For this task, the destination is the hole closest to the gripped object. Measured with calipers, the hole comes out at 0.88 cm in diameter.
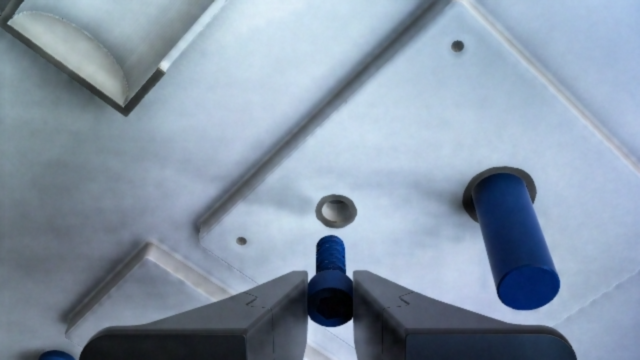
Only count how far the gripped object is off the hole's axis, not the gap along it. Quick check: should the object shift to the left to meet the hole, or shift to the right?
It should shift to the right.
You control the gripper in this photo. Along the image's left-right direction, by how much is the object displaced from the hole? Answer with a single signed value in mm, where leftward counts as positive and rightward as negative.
+1.6 mm
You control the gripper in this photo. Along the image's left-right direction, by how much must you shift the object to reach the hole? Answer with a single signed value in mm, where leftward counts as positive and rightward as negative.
-1.6 mm
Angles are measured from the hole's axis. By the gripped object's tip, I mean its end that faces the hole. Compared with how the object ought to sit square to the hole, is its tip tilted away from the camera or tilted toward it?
Away from the camera
